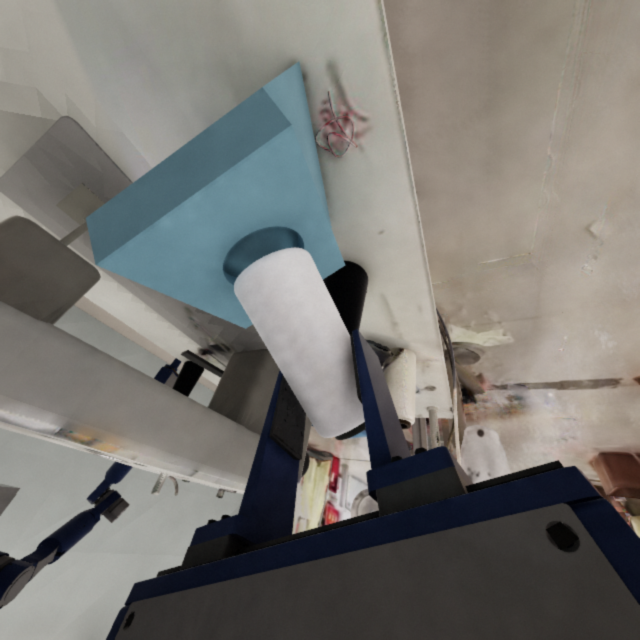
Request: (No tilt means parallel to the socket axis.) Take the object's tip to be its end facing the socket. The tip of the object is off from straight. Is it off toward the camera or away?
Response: toward
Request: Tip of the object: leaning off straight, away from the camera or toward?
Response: Toward
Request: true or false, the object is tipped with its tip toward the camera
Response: true
